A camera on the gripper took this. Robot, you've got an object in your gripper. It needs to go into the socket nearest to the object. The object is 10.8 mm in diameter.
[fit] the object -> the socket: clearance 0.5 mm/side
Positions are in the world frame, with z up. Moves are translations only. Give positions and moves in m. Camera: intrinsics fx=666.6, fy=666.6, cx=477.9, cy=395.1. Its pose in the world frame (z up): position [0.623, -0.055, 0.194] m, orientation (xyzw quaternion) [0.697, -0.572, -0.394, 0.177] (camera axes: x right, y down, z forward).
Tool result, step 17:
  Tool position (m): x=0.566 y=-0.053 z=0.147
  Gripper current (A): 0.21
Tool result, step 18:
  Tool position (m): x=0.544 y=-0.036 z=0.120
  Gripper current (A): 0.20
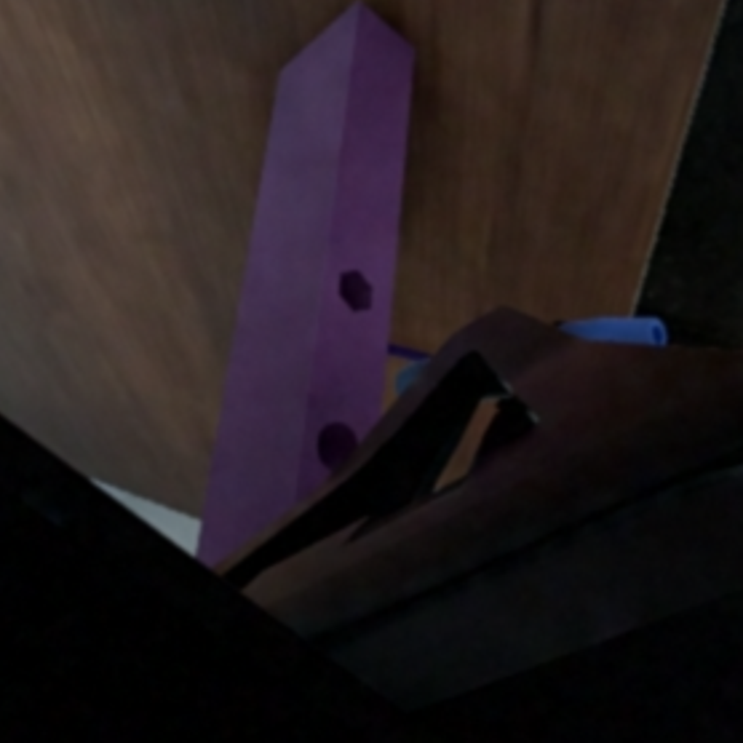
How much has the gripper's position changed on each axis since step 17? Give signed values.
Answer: x=-0.022 y=0.017 z=-0.027
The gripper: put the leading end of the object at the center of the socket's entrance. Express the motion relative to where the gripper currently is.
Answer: x=-0.026 y=0.018 z=0.002
